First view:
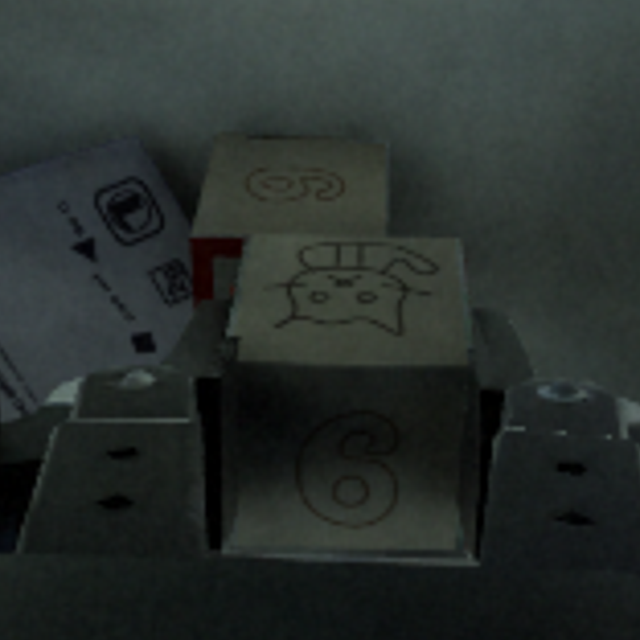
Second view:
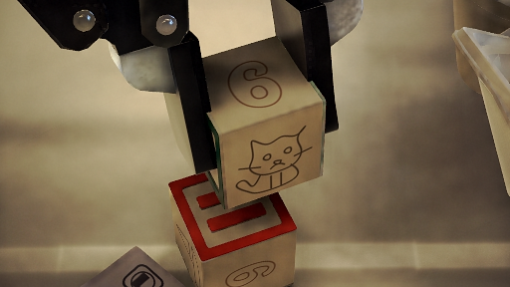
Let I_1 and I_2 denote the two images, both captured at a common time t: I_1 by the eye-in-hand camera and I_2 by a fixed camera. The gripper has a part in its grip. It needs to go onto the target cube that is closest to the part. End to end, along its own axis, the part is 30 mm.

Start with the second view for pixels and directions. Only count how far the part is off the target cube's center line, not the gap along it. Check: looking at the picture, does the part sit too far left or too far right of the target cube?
Too far right

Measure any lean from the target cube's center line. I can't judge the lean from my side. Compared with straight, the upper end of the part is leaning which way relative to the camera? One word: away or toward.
away

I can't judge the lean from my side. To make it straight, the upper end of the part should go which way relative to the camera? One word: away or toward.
toward

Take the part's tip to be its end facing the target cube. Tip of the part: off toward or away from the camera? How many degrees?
Toward, 3.6°

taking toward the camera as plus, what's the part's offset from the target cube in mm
-9.9 mm

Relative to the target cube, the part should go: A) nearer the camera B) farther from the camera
A
